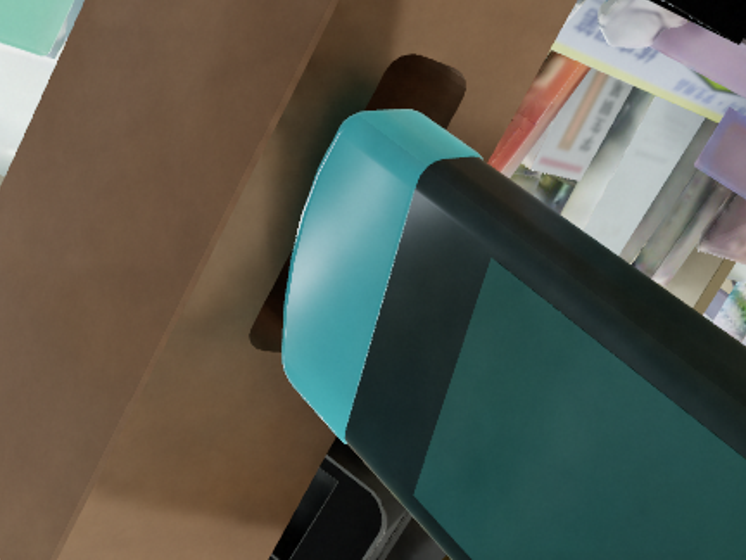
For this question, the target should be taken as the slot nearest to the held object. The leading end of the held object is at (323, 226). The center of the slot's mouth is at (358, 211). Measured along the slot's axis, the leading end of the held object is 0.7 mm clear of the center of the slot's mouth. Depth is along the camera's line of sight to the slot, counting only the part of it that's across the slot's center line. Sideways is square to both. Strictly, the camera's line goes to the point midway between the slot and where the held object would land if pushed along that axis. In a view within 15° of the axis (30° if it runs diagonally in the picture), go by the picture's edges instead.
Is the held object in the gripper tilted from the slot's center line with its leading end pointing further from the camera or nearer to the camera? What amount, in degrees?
Further, 1°
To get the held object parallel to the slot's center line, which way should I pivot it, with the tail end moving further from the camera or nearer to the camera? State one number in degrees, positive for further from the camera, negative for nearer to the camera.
1
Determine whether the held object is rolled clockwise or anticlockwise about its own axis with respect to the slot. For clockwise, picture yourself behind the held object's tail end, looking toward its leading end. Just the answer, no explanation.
Anticlockwise
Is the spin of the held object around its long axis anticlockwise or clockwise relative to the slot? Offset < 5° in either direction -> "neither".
Anticlockwise
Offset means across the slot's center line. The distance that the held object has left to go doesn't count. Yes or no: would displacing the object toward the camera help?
No
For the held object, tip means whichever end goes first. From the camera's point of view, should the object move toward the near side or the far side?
Toward the far side.
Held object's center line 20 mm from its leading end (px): (448, 340)
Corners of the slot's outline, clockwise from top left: (398, 46), (475, 75), (324, 355), (239, 349)
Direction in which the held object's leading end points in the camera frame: [-0.58, -0.45, 0.68]
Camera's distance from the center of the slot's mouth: 11.4 cm
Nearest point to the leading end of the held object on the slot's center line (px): (362, 214)
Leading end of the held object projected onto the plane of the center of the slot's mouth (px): (319, 223)
